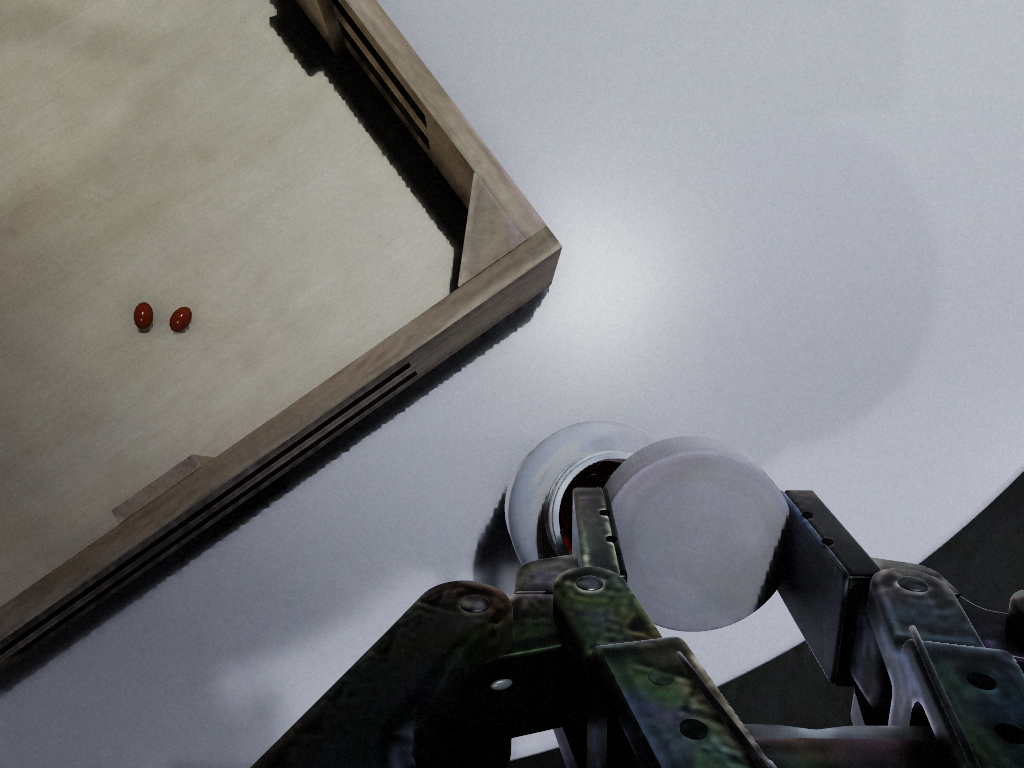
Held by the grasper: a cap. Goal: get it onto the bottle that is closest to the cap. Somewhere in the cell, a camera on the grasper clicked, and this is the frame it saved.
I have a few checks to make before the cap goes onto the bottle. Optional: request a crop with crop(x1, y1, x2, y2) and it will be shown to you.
crop(500, 350, 840, 690)
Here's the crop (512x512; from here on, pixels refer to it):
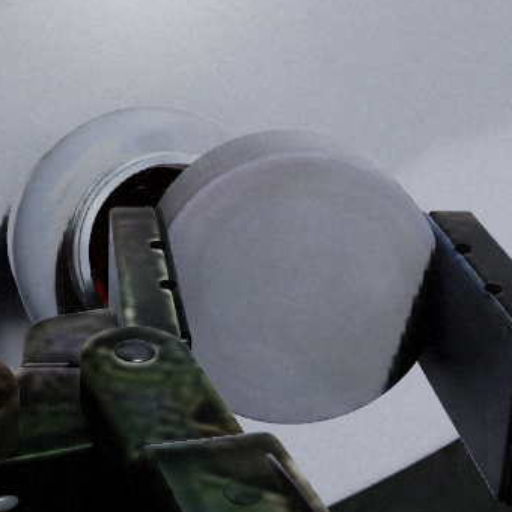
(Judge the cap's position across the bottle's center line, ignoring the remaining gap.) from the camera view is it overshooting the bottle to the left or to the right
to the right
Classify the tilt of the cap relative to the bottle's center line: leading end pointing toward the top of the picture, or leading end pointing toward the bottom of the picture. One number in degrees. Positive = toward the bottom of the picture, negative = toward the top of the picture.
-20
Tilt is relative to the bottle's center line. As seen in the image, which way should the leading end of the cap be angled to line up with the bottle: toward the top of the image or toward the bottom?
bottom
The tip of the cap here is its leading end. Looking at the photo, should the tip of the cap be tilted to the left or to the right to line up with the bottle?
To the left.
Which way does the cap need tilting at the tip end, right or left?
Left
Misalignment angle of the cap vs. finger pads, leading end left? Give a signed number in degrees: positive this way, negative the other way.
0
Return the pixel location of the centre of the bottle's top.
x=177, y=252
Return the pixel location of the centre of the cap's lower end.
x=280, y=262
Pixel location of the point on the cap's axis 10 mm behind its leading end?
x=295, y=290
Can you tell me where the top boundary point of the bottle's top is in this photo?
x=175, y=152
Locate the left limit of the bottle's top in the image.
x=77, y=253
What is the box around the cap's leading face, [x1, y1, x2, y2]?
[142, 128, 419, 388]
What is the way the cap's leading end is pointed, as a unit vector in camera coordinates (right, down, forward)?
[0.01, -0.21, 0.98]
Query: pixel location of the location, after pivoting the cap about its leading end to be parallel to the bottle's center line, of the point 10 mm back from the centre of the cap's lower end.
x=299, y=265
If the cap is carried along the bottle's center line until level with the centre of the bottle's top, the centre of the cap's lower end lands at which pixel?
x=227, y=251
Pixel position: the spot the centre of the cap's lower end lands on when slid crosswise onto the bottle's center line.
x=219, y=263
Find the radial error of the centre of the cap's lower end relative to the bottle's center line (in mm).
8.9 mm
